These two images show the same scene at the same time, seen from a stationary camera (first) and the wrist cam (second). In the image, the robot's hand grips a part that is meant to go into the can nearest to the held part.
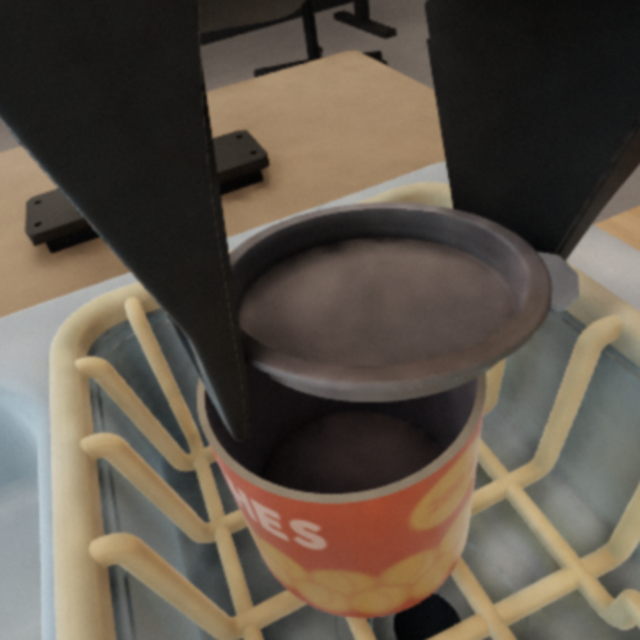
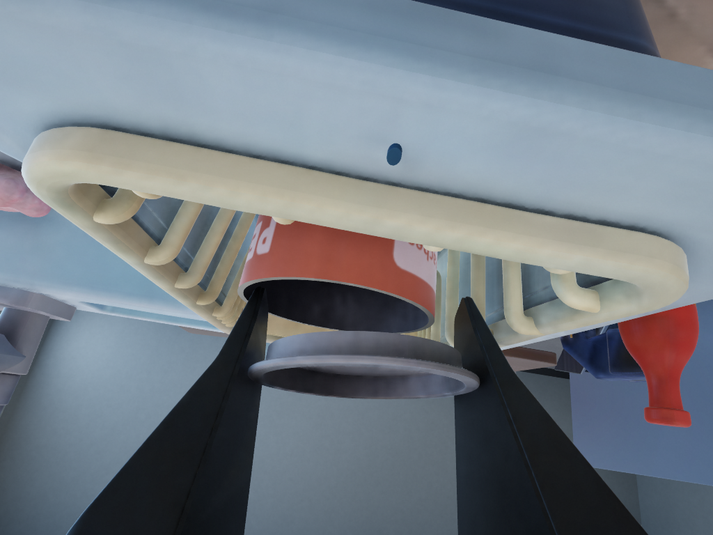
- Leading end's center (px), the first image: [370, 303]
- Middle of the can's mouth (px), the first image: [335, 370]
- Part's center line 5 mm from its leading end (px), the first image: [369, 283]
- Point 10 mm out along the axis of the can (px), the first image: [330, 338]
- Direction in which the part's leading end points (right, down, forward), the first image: [0.13, 0.84, 0.53]
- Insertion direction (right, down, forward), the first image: [0.17, 0.76, 0.63]
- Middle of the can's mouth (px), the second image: [336, 310]
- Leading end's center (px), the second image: [363, 357]
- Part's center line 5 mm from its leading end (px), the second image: [363, 373]
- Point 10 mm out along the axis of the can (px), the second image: [331, 341]
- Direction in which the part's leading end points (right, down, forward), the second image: [0.04, -0.90, 0.44]
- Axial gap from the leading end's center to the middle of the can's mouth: 0.013 m
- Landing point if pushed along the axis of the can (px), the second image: [369, 314]
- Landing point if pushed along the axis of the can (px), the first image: [374, 347]

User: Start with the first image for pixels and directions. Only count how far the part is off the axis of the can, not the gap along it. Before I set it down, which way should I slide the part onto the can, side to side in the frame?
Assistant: Left

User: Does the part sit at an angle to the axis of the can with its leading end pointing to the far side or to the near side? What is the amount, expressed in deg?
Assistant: 7° to the near side

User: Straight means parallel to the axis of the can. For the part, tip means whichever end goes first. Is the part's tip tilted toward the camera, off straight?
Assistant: Yes.

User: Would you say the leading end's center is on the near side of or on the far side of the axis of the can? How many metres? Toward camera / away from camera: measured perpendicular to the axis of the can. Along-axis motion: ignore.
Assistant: 0.005 m to the far side

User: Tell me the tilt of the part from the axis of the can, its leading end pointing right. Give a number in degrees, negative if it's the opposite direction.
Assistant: -2

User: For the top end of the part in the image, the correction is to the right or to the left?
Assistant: left

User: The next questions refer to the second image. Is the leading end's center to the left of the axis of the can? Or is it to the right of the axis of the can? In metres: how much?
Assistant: 0.011 m right

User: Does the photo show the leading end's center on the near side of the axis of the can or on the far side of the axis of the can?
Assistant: Near side
